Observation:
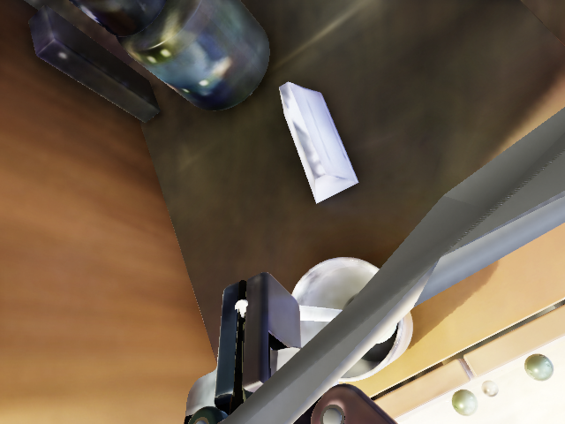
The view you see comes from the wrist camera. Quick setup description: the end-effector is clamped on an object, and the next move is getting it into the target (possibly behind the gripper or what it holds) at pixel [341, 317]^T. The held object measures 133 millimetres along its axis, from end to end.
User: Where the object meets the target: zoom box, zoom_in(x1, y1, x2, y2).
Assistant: zoom_in(220, 104, 540, 424)
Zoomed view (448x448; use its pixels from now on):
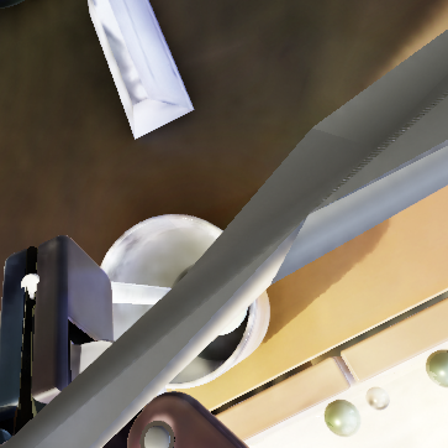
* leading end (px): (214, 299)
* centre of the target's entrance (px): (169, 298)
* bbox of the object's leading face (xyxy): [181, 265, 248, 335]
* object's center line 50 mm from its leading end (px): (169, 296)
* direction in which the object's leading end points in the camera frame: [0.45, 0.21, 0.87]
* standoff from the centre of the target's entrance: 3 mm

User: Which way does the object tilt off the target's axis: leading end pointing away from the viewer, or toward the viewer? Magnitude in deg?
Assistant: away, 1°

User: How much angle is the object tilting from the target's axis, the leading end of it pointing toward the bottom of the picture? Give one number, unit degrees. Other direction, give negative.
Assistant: -3

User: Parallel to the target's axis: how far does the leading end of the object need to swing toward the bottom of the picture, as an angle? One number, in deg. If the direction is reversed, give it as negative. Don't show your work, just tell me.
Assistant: 3

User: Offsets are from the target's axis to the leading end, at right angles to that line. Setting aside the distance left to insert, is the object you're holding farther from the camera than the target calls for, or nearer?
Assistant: Nearer
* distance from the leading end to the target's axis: 19 mm
